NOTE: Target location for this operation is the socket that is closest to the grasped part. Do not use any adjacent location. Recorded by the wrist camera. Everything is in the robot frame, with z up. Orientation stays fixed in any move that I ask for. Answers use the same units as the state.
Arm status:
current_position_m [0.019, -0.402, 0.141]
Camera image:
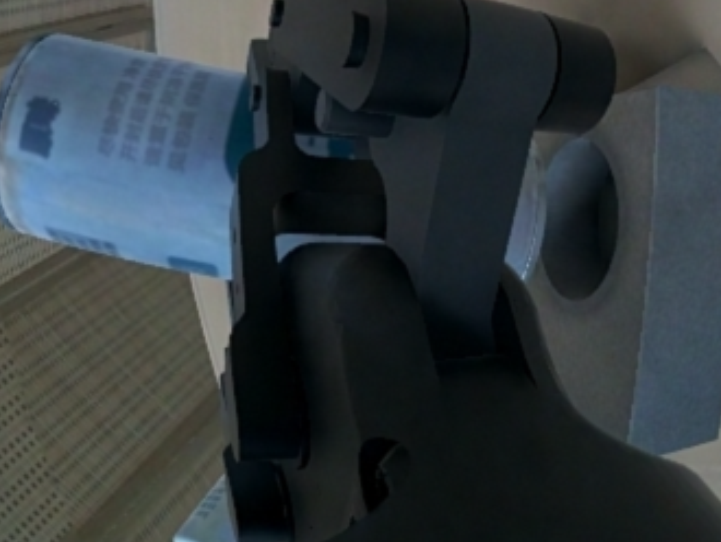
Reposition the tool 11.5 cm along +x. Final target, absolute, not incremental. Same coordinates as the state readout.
[0.134, -0.402, 0.141]
